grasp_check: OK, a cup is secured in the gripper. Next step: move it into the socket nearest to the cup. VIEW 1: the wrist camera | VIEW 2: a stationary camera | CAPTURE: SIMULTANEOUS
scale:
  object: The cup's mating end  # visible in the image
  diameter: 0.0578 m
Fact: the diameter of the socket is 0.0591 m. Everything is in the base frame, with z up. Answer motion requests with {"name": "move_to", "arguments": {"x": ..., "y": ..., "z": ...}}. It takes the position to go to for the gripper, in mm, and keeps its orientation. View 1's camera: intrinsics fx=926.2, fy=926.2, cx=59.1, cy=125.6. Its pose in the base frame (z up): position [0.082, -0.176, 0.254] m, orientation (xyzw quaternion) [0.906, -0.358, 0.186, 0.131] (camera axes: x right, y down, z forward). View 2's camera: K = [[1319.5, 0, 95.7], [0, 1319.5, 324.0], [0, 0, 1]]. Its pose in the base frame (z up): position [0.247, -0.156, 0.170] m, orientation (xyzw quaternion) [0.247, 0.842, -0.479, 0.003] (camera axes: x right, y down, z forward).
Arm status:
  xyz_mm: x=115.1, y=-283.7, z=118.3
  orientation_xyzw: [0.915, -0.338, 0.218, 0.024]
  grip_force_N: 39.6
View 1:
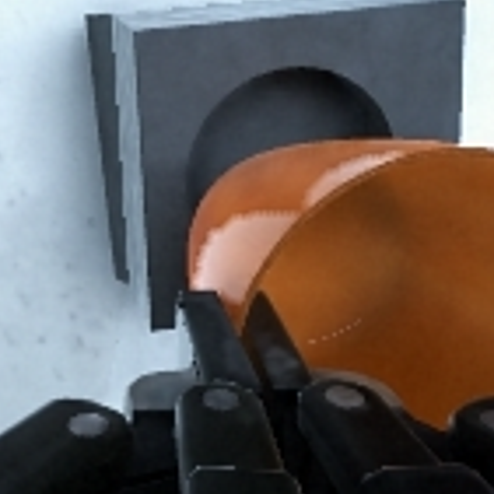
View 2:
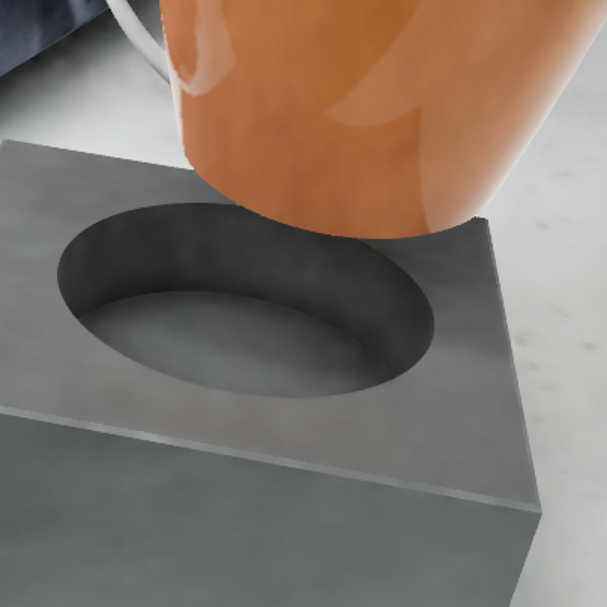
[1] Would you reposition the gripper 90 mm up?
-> {"name": "move_to", "arguments": {"x": 115.1, "y": -283.7, "z": 208.3}}
